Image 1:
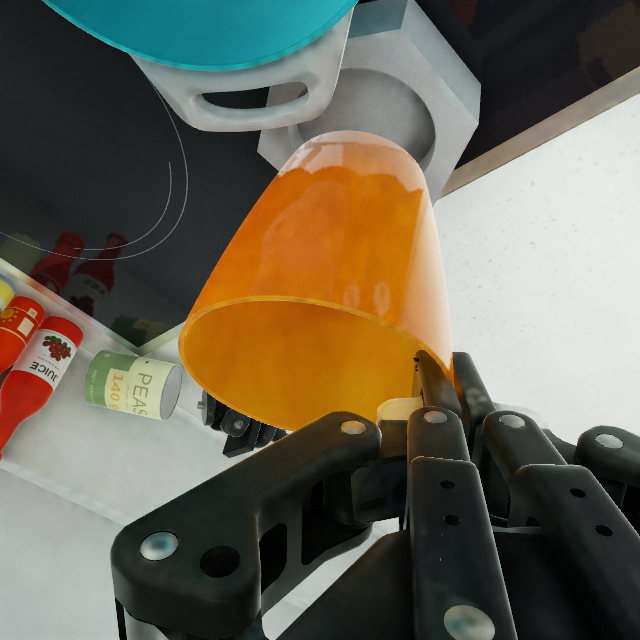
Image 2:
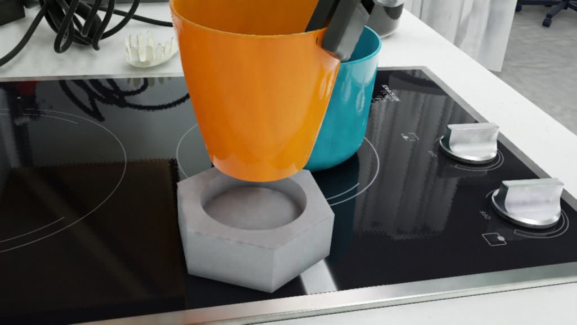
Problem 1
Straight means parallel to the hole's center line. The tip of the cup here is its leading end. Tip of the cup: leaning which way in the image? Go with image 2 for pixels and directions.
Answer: Right
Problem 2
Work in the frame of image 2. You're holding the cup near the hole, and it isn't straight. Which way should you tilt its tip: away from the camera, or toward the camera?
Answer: toward
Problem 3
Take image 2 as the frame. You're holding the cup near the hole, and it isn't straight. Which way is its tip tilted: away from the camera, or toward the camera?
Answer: away
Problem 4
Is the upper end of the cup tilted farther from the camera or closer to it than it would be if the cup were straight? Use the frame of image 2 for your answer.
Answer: closer
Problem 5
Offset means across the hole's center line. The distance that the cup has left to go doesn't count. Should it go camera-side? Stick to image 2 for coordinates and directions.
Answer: No.
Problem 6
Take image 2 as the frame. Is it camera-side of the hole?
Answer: Yes.
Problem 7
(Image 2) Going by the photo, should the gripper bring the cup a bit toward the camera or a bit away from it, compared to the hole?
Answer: A bit away from the camera, 2.0 mm.
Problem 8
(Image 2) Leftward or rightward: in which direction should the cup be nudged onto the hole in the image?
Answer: Leftward
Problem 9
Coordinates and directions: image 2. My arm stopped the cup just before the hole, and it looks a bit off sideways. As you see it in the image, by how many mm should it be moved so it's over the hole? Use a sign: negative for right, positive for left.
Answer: +2.1 mm
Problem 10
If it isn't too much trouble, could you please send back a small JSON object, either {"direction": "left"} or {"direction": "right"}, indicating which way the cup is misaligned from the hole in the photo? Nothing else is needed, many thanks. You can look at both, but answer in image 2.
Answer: {"direction": "right"}
